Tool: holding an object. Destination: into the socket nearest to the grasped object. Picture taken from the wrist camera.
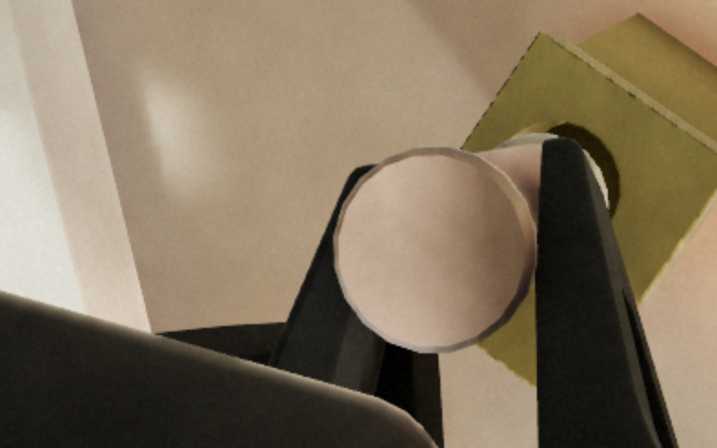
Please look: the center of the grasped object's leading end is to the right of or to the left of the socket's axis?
right
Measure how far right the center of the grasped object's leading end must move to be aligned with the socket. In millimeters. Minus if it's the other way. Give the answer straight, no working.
-3.2
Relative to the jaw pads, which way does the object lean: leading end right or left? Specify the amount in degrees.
0°
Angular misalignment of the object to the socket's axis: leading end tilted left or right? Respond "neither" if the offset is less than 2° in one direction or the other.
neither
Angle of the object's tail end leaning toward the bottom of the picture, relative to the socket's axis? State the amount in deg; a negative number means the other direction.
1
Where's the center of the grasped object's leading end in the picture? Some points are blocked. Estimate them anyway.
(539, 202)
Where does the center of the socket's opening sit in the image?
(554, 186)
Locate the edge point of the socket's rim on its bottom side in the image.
(554, 253)
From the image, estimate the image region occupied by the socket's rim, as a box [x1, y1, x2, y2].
[490, 121, 619, 252]
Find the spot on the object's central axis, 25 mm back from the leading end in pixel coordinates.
(498, 221)
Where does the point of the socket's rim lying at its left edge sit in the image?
(489, 186)
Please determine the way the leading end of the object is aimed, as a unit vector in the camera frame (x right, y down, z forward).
[0.13, 0.01, 0.99]
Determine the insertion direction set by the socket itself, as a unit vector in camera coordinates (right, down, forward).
[0.12, 0.02, 0.99]
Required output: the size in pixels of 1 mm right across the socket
6.4
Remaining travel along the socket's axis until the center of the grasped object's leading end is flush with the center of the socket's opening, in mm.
Unclear when looking along the axis: probably 21 to 41 mm. A side view would help.
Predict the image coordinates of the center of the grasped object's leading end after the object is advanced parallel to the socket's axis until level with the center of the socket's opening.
(574, 189)
